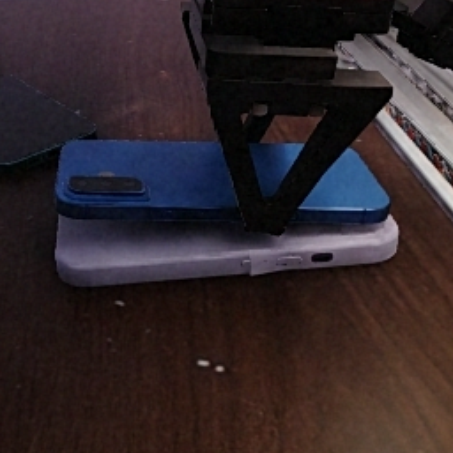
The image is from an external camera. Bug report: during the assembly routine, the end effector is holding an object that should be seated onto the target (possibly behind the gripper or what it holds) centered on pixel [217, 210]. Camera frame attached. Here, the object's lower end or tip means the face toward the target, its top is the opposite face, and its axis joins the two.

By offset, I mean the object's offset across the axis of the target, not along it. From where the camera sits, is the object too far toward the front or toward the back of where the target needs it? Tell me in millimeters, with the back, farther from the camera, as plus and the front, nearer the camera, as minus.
+5 mm
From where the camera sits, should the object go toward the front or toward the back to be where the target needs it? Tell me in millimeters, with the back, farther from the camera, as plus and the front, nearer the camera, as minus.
-5 mm
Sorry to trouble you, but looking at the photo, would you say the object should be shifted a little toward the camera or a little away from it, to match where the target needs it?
toward
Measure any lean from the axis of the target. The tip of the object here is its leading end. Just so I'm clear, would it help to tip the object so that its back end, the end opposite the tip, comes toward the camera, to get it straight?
Yes
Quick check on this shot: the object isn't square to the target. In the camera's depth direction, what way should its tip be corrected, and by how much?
Away from the camera, 1.5°
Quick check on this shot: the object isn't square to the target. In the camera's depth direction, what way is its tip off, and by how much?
Toward the camera, 1.5°
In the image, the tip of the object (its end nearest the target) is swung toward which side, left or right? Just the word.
left
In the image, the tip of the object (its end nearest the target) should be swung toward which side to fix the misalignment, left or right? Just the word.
right
